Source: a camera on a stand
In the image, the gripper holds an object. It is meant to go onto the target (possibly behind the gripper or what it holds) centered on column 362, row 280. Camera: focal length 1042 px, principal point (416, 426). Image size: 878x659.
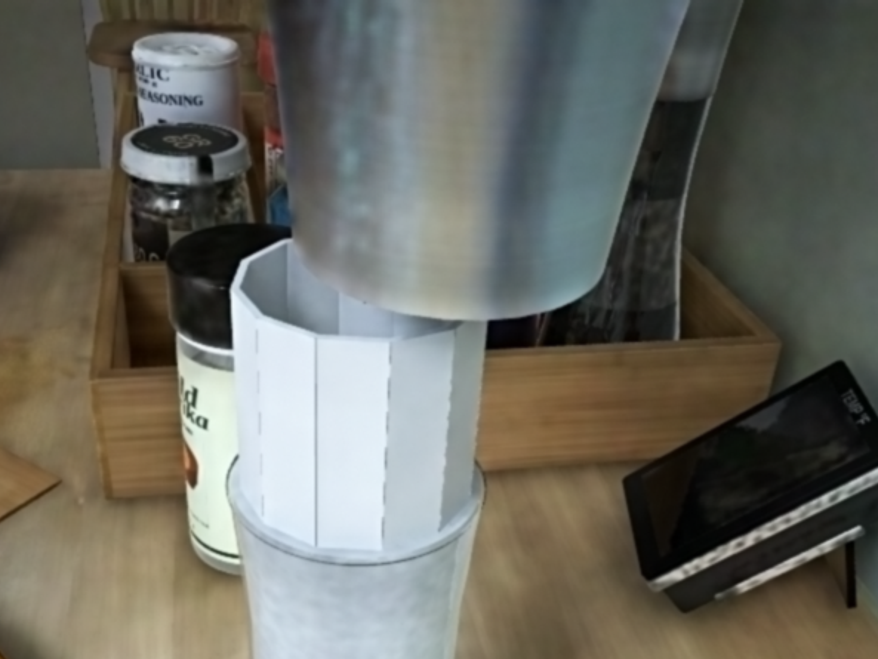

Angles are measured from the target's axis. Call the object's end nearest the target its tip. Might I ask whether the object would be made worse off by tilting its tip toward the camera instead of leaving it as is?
No
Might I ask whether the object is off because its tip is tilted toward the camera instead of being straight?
No
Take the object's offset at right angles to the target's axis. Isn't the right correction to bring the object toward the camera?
No
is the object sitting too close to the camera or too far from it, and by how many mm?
too close to the camera, 6.0 mm
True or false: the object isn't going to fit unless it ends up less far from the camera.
False
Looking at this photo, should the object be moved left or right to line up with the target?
It should be moved left.
